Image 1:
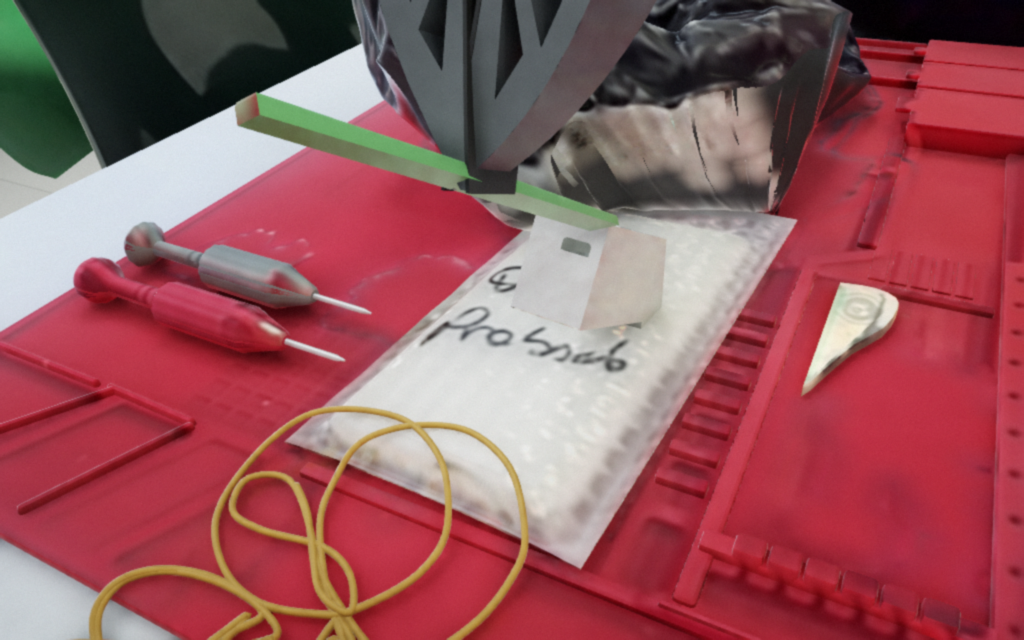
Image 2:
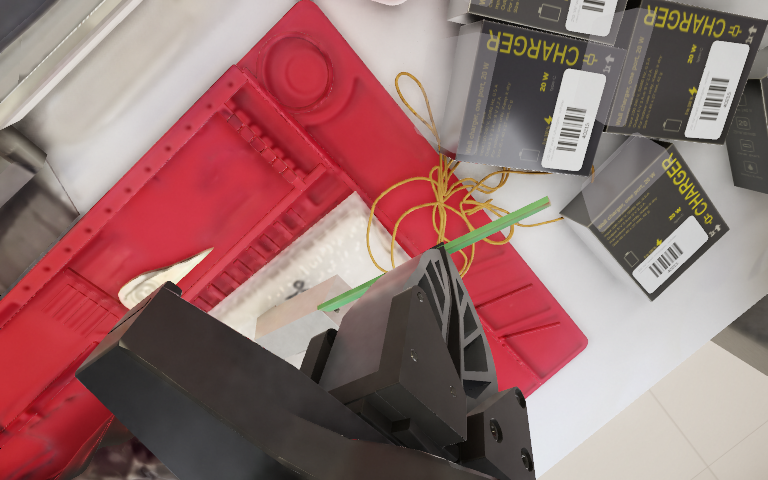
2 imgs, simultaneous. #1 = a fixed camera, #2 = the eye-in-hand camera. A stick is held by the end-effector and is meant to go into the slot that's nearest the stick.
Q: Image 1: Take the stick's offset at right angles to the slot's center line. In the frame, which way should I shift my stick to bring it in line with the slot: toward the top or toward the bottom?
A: bottom

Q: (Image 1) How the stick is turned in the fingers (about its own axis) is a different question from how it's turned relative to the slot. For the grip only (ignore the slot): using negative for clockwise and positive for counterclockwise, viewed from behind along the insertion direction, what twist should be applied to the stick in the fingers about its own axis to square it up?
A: -25°

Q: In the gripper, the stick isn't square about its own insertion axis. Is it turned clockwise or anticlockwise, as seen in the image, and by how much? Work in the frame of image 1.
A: anticlockwise, 25°

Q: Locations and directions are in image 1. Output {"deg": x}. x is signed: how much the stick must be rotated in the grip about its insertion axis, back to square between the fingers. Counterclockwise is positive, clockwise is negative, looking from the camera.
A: {"deg": -25}

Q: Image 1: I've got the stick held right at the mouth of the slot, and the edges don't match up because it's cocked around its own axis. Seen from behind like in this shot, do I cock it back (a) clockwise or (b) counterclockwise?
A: a

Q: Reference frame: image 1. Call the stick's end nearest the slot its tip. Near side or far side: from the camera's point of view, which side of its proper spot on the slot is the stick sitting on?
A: Near side

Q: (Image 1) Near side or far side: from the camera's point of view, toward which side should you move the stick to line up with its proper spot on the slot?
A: Far side
